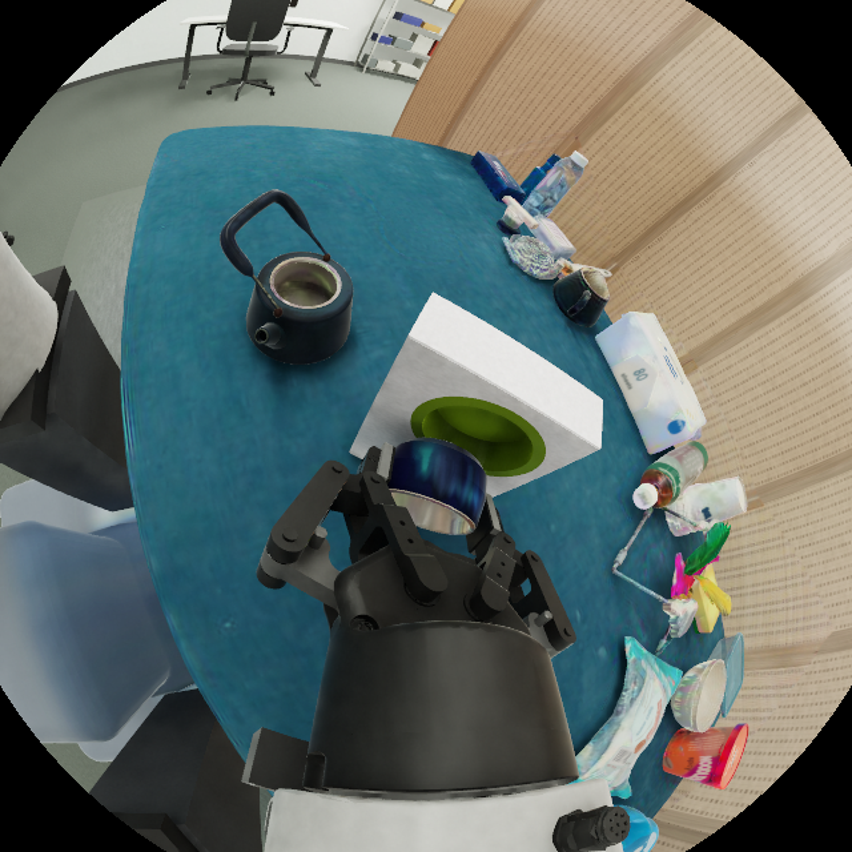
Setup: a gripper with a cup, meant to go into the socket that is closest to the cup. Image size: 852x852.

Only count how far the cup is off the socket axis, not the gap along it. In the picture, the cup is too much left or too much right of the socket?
Too much left
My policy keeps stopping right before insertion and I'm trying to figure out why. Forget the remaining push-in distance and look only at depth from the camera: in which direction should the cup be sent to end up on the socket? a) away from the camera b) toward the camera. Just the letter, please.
b
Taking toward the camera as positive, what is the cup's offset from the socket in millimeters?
-20 mm
